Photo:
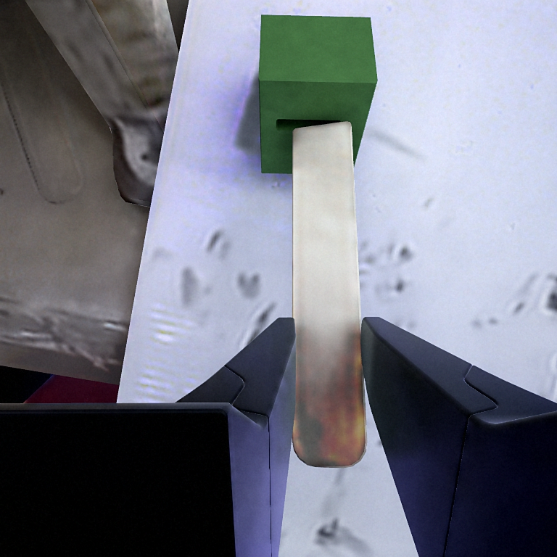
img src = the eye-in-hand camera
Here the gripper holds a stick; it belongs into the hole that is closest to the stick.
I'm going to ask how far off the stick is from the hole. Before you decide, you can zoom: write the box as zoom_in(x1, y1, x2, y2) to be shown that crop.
zoom_in(210, 100, 520, 410)
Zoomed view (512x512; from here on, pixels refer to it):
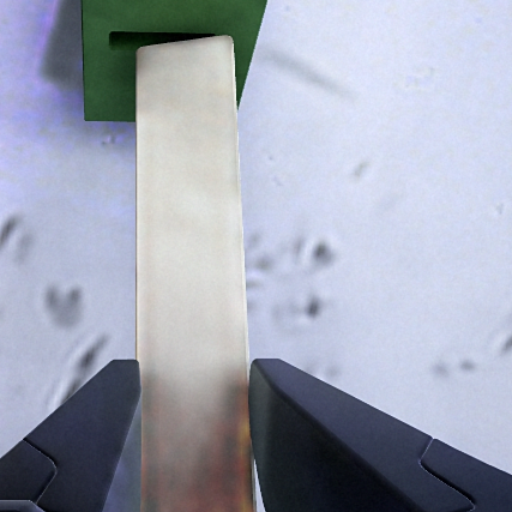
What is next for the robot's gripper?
Tilt the stick's tail end 6° to the near side, pivoting on its leading end. Twist it 14° clockwise, as seen from its tail end. Shift the stick 4.1 mm left and 2.0 mm to the far side. Then slide it straight in.
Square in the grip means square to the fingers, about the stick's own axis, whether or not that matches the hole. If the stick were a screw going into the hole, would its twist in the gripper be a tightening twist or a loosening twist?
It would be a loosening twist of 13 degrees.
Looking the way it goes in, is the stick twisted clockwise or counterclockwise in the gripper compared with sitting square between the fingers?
It's twisted counterclockwise in the gripper.
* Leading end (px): (184, 43)
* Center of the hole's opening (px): (161, 41)
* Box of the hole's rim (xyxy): [108, 31, 216, 52]
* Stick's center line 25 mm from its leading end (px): (187, 164)
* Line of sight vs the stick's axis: 52°
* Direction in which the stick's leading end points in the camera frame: [0.01, -0.95, 0.32]
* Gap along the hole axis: 2.7 mm
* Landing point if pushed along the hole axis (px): (183, 32)
